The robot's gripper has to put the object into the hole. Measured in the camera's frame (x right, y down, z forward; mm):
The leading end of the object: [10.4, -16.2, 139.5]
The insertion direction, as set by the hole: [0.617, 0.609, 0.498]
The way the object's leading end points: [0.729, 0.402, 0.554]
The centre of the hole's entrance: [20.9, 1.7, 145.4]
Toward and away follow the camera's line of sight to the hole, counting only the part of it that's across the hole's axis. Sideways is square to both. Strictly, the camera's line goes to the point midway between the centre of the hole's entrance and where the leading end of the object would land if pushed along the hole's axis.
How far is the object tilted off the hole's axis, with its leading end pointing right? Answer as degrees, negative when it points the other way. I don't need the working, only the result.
+12.3

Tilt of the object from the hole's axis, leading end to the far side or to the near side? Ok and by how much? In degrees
6.5° to the far side

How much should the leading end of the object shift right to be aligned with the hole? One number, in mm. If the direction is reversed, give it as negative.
-4.7

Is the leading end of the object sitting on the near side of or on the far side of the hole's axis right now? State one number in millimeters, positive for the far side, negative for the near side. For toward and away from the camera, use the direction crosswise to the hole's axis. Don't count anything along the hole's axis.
+5.6
